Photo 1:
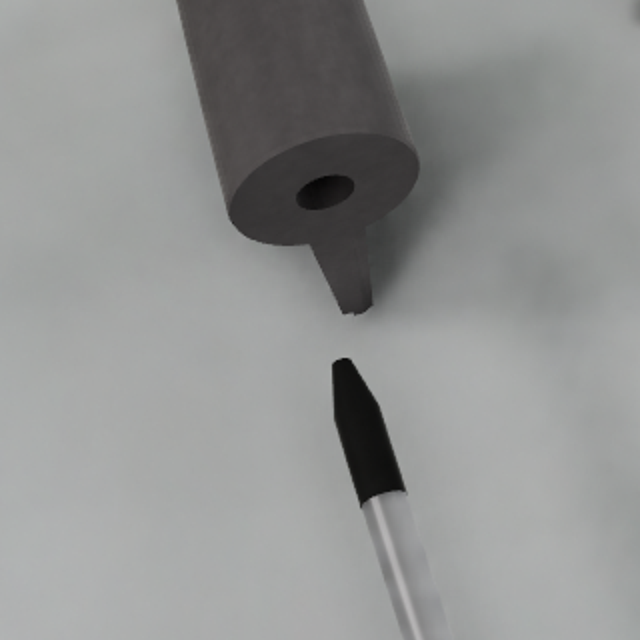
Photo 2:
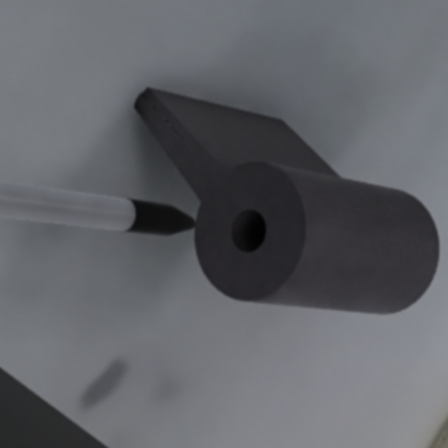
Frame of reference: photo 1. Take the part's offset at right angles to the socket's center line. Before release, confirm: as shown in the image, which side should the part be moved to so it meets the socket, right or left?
Right
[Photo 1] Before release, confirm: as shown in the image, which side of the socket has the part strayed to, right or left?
Left
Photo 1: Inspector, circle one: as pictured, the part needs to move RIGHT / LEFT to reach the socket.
Right
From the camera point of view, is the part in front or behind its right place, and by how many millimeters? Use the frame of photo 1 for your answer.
In front, 5.0 mm
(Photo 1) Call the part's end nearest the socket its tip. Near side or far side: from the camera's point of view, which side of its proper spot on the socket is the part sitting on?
Near side
